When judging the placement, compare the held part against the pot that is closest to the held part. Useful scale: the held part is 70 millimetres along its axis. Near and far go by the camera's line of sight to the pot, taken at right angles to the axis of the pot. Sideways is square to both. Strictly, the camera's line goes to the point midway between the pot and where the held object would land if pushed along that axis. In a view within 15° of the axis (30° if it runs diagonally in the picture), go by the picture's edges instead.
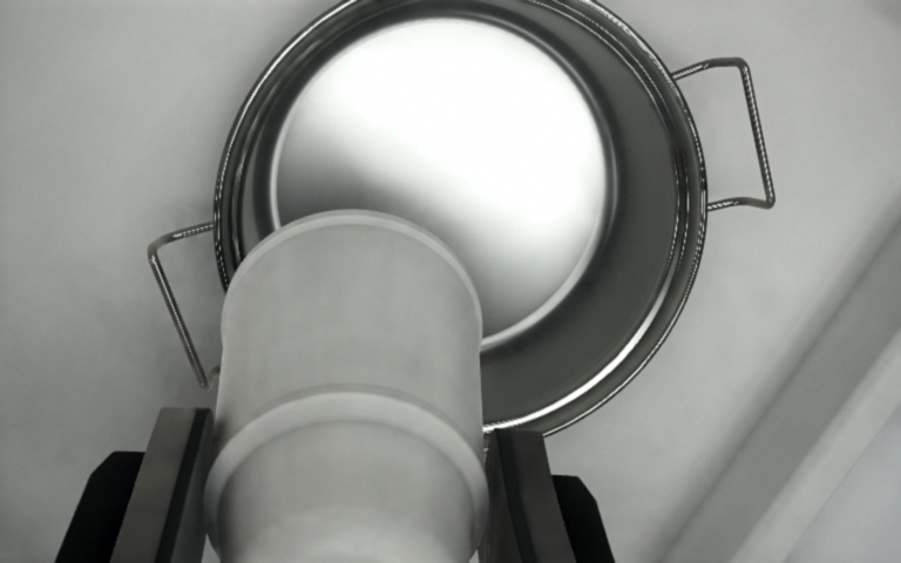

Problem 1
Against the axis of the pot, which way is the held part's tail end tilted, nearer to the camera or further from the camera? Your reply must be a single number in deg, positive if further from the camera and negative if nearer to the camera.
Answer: 8.0
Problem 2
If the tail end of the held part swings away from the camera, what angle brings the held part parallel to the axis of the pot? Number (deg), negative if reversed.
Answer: -8.0
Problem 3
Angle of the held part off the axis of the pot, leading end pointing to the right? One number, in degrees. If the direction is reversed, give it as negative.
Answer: 8.0
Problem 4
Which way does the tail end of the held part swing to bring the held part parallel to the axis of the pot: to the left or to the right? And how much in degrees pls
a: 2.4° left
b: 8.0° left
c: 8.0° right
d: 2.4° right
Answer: c
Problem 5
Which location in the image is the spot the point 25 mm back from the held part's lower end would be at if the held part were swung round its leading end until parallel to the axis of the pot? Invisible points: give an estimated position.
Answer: (363, 379)
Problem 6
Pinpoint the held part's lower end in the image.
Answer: (353, 326)
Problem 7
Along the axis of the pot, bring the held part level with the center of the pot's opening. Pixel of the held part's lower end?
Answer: (347, 291)
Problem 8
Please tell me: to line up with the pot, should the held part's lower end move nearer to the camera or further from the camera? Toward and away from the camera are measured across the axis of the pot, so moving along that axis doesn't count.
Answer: Nearer
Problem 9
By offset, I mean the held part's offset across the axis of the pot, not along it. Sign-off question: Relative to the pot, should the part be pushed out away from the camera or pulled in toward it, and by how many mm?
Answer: In toward the camera, 2.0 mm
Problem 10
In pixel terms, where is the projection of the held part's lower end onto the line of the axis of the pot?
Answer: (490, 257)
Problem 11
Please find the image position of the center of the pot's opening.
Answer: (470, 229)
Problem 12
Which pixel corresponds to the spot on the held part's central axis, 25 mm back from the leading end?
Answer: (351, 405)
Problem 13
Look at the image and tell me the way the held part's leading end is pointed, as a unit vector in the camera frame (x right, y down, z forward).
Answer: [-0.07, -0.46, 0.89]
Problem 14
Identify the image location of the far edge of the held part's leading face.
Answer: (401, 423)
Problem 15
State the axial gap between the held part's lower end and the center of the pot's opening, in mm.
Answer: 20.8 mm
